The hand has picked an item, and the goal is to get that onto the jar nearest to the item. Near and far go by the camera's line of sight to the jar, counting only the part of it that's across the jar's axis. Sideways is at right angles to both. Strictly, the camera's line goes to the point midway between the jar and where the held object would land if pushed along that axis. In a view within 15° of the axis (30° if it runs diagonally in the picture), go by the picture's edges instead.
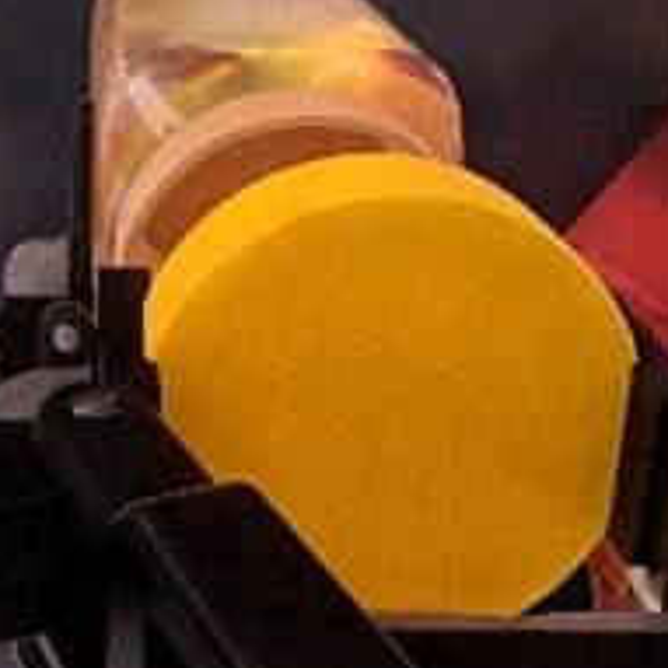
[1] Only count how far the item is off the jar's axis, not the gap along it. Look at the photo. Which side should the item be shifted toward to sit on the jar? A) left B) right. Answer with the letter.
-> A
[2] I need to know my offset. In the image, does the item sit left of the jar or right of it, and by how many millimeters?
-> Right of it, 3 mm
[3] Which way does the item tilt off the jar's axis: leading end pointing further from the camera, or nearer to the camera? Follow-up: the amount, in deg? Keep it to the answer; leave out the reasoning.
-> Further, 4°
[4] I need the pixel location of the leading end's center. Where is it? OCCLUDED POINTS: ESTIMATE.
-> (361, 377)
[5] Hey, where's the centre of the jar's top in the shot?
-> (301, 291)
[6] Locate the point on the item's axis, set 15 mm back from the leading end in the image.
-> (387, 437)
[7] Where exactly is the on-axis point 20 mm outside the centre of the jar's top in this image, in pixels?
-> (328, 358)
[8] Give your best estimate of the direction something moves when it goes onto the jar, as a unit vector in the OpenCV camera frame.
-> [-0.04, -0.34, 0.94]
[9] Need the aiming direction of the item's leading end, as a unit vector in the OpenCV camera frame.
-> [-0.01, -0.28, 0.96]
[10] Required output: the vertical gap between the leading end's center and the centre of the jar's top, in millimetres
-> 25 mm
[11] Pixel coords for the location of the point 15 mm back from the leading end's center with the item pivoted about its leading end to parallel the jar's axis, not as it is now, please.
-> (390, 444)
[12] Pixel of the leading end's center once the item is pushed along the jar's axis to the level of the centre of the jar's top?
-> (323, 290)
